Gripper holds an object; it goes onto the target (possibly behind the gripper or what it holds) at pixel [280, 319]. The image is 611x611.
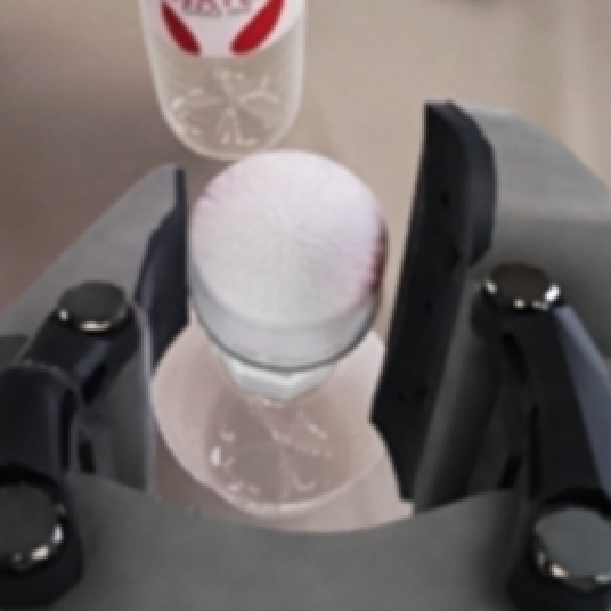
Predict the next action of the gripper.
Tilt the object's back end 6° closer to the camera, pivoting on its bottom. Shift the object 0.9 mm farther from the camera. Then slide it straight on.
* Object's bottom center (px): (286, 283)
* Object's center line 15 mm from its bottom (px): (290, 245)
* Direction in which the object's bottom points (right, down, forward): [0.04, 0.54, 0.84]
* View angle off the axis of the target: 15°
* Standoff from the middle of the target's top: 27.3 mm
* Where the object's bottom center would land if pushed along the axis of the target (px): (280, 324)
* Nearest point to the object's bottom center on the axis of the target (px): (286, 278)
